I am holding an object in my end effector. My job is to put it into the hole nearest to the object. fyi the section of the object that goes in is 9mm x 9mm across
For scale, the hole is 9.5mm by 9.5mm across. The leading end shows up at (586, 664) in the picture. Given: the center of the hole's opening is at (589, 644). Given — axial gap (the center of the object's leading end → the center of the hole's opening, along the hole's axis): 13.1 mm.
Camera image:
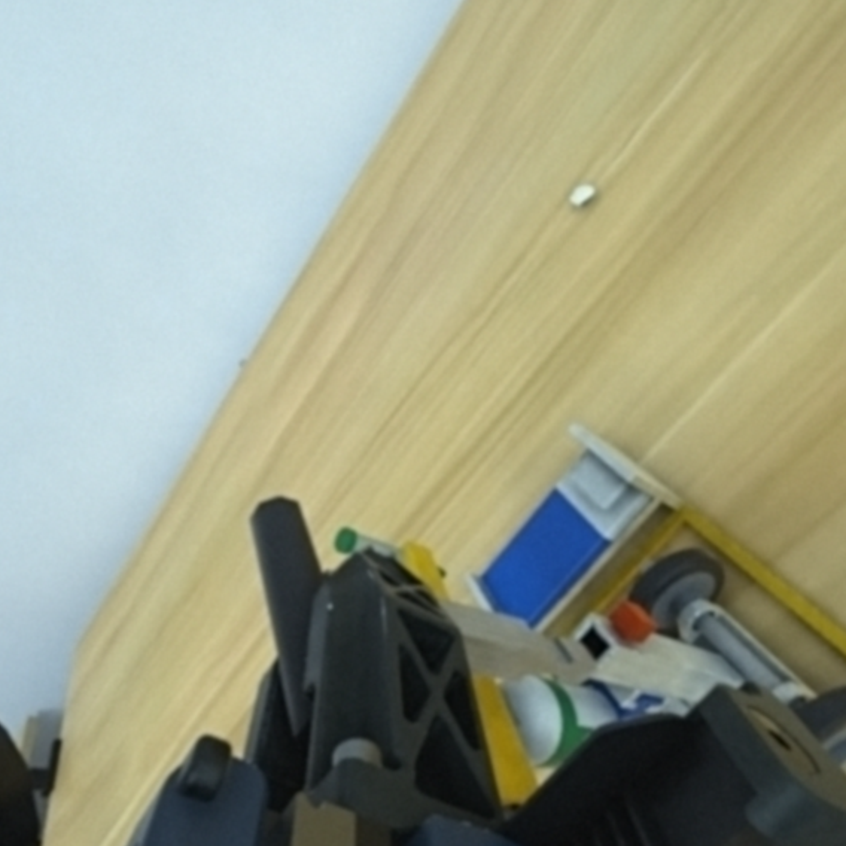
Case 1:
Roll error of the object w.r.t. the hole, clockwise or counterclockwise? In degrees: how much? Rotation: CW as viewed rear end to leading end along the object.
0°
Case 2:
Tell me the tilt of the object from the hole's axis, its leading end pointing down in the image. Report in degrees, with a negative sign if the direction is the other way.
-1
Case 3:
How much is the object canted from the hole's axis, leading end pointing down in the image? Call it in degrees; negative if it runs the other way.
-1
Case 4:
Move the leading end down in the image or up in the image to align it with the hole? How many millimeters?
6 mm up
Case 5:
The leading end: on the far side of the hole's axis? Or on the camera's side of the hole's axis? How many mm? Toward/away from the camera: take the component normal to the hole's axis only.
9 mm to the camera's side
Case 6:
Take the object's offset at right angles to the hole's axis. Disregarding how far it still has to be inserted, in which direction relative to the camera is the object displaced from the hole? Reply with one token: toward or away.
toward
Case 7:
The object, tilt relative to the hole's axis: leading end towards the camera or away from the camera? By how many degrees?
0°
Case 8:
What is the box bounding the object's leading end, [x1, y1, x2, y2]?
[572, 647, 601, 682]
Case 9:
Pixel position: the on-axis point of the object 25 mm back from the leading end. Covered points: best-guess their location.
(534, 653)
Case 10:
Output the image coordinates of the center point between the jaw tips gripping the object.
(358, 577)
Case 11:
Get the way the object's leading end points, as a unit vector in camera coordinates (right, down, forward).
[0.78, 0.33, 0.52]
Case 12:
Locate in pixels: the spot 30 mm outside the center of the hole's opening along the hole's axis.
(532, 628)
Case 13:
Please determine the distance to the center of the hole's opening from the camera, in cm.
21.1 cm
